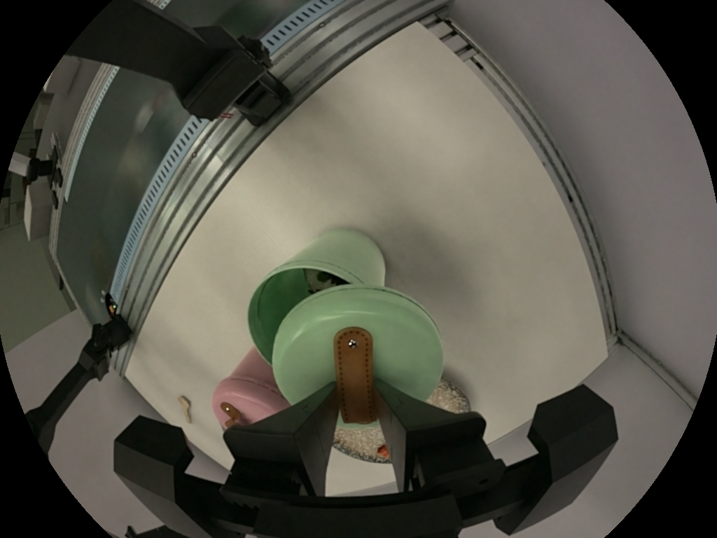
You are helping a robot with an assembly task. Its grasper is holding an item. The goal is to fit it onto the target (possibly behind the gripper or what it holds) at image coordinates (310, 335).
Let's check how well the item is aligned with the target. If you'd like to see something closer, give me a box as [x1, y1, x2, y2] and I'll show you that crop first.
[140, 130, 510, 500]
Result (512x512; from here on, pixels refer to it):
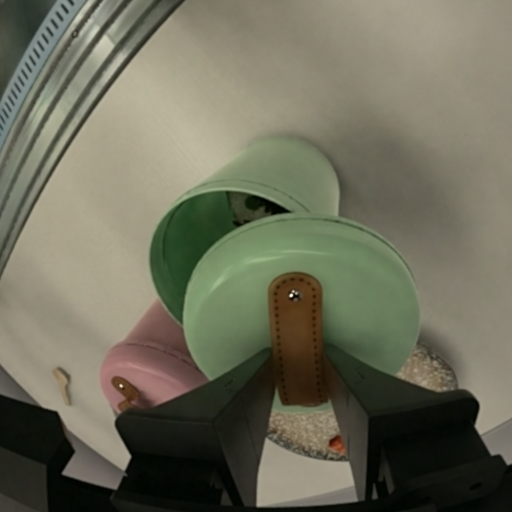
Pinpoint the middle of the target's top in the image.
[236, 283]
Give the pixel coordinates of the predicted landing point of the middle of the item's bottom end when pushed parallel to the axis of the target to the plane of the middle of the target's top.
[304, 302]
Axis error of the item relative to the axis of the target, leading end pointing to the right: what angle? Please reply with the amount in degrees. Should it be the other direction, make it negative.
-8
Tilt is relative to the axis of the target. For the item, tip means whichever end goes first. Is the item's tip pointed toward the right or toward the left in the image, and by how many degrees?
Toward the left, 8°
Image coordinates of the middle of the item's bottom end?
[302, 319]
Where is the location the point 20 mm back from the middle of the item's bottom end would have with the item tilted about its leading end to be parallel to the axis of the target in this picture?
[297, 346]
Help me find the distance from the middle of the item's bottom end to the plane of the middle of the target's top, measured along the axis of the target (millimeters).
13.8 mm
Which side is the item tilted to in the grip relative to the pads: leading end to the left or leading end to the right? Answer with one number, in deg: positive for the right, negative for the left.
0
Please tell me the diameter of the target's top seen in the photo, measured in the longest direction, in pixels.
197 px
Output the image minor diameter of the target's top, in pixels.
159 px
